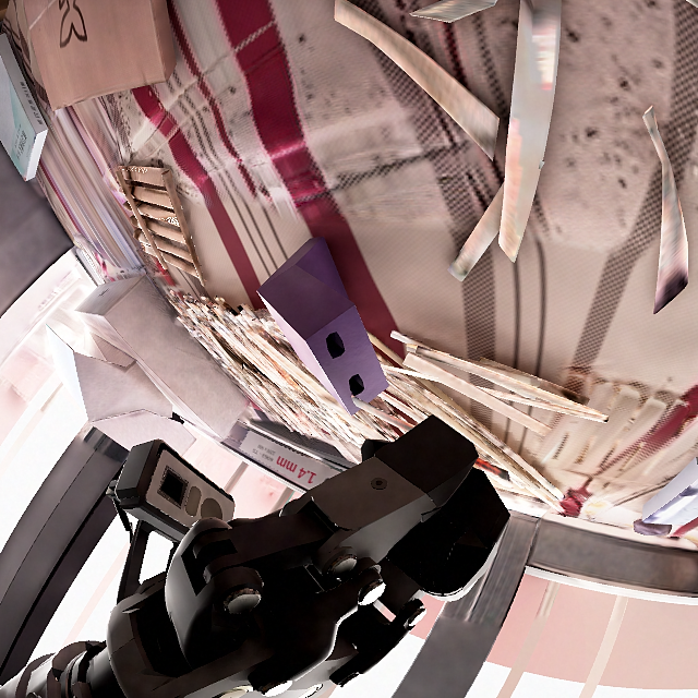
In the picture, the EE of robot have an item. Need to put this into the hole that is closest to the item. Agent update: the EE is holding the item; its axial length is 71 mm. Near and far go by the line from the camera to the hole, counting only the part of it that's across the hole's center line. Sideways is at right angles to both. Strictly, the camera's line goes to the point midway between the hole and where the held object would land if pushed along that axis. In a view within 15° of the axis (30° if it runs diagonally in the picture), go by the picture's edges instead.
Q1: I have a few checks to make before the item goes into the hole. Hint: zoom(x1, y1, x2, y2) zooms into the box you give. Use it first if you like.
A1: zoom(310, 340, 420, 450)
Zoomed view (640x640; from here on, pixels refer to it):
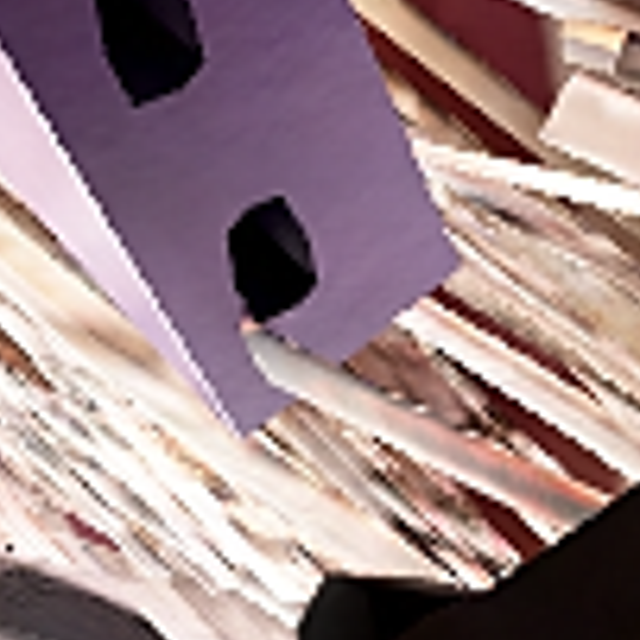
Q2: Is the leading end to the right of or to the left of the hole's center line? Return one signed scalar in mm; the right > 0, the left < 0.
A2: -5.1
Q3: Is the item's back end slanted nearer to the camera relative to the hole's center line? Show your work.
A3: If it were straight, the item would be seen about 51° from end-on
It's seen about 47° from end-on
Its back end leans 51 - 47 = 4° nearer to the camera, so its leading end points further from the camera
Answer: Yes
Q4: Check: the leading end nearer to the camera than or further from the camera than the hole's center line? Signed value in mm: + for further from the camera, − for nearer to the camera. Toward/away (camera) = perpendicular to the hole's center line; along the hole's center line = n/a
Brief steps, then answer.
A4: Leading end at (259, 351), hole at (271, 260)
Gap along the axis ≈ 0.8 mm
Pushed straight in, it lands at (253, 345)
Its miss has a component of 48.1 px further from the camera
Scale that way ≈ 9.06 px/mm
Offset = 48.1 / 9.06 = 5.3 mm
Answer: 5.3
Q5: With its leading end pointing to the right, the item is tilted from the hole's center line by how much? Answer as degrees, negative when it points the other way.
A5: -14
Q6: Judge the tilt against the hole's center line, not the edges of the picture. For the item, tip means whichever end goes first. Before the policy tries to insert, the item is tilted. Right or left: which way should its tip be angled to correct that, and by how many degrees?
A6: Right, 14 degrees
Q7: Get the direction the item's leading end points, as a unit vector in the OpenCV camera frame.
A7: [-0.64, -0.23, 0.74]
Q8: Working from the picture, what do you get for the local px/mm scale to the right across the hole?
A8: 14.2
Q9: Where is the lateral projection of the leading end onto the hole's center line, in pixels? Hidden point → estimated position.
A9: (277, 266)
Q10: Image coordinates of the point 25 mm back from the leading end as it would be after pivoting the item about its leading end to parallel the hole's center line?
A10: (467, 566)
